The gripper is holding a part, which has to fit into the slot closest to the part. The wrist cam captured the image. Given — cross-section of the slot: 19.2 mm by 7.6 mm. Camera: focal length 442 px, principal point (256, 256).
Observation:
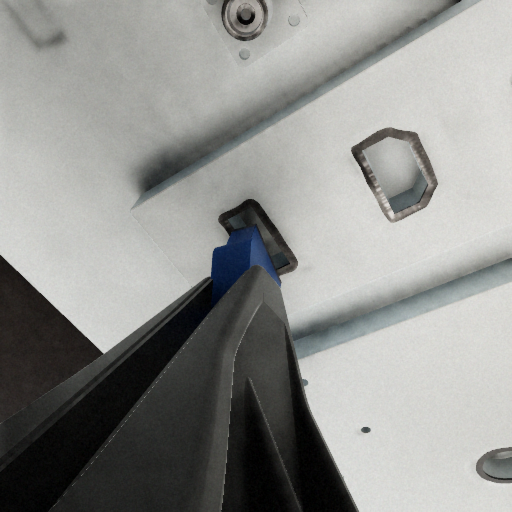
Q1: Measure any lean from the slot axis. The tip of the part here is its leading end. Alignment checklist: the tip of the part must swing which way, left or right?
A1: left

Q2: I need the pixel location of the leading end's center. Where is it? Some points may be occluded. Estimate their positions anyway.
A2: (257, 256)

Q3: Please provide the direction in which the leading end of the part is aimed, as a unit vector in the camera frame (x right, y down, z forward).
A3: [0.17, -0.53, 0.83]

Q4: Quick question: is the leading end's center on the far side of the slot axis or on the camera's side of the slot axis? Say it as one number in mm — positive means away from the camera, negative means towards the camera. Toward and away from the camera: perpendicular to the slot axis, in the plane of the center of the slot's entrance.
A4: 2.6

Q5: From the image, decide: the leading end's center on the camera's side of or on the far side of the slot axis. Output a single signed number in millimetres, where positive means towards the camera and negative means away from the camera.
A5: -2.6

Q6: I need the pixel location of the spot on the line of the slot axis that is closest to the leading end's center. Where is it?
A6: (258, 248)

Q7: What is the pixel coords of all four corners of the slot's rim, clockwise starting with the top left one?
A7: (226, 219), (251, 206), (290, 263), (266, 274)

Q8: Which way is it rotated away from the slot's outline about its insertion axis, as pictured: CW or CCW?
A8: CW

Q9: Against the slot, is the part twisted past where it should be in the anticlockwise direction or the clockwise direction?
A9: clockwise

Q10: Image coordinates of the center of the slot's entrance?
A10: (259, 242)

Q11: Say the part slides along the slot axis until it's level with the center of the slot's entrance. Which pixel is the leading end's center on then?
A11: (258, 250)

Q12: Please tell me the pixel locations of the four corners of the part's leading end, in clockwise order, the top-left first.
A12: (232, 229), (256, 223), (281, 282), (259, 287)

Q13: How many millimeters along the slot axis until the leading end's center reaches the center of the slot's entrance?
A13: 3.0 mm
